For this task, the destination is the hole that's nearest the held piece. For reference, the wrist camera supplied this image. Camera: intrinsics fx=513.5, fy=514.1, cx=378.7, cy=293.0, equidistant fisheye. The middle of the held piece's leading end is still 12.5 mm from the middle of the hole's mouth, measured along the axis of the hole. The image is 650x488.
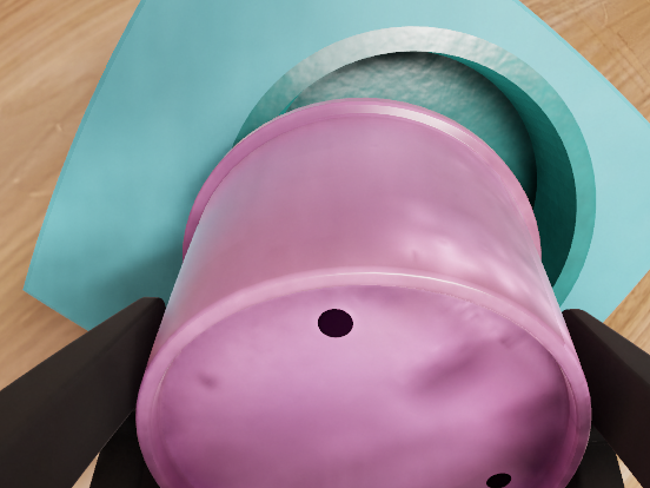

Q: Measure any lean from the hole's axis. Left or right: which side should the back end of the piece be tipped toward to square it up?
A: Right

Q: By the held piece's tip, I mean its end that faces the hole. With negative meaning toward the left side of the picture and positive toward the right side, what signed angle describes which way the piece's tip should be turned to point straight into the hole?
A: -2°

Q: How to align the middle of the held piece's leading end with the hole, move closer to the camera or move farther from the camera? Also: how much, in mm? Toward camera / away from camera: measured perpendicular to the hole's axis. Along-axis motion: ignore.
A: Closer, 2.3 mm

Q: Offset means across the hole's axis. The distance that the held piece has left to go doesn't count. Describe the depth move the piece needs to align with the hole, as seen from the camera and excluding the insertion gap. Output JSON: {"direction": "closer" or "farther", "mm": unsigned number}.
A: {"direction": "closer", "mm": 2.3}

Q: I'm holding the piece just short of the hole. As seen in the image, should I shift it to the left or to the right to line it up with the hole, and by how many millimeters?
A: To the right, 10.8 mm

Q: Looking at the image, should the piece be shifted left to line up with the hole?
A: No

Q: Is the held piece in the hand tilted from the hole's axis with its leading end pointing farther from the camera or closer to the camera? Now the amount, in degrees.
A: Closer, 5°

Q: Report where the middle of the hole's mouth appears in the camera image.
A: (414, 227)

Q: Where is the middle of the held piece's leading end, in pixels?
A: (361, 276)

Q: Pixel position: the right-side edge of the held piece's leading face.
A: (535, 249)

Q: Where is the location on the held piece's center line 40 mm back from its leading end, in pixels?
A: (364, 466)

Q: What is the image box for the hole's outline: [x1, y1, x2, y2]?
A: [242, 52, 576, 368]

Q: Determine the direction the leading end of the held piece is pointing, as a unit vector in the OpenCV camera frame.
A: [-0.03, -0.53, 0.84]

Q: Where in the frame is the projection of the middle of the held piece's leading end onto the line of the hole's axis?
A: (423, 253)

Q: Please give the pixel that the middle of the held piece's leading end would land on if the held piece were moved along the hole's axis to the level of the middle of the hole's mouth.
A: (360, 248)

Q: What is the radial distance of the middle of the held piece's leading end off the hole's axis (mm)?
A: 11.0 mm
